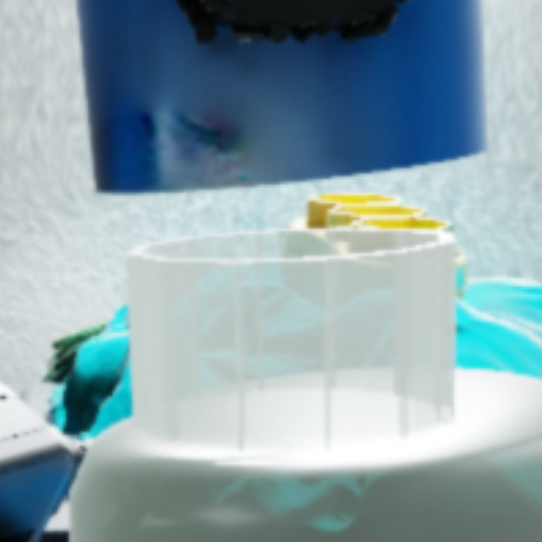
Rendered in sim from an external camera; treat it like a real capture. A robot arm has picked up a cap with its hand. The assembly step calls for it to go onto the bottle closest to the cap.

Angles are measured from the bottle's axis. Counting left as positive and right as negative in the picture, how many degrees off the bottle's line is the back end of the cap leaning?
3.3°

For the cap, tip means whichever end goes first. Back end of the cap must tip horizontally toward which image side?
Right

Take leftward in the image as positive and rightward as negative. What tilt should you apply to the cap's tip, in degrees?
3.3°
